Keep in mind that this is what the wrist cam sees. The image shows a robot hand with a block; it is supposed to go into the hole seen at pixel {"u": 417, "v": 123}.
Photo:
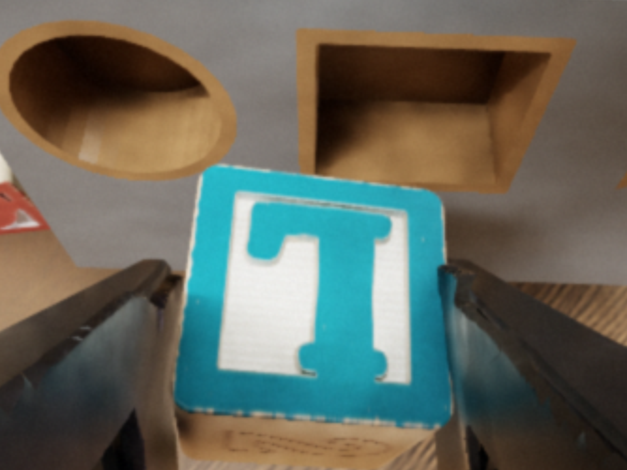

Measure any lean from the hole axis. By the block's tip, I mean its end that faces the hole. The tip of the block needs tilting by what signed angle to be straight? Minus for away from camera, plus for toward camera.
-1.8°
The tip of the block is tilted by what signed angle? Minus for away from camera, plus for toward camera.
+1.8°
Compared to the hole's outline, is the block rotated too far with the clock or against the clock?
with
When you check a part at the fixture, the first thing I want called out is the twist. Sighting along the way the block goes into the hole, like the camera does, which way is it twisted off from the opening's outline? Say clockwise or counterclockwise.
clockwise
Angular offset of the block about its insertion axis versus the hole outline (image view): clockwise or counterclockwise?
clockwise
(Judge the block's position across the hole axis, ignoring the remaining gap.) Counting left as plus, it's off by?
16 mm
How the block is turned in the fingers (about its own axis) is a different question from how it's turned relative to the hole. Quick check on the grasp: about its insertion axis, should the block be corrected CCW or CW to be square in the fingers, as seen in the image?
CCW
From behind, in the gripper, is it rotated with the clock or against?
with
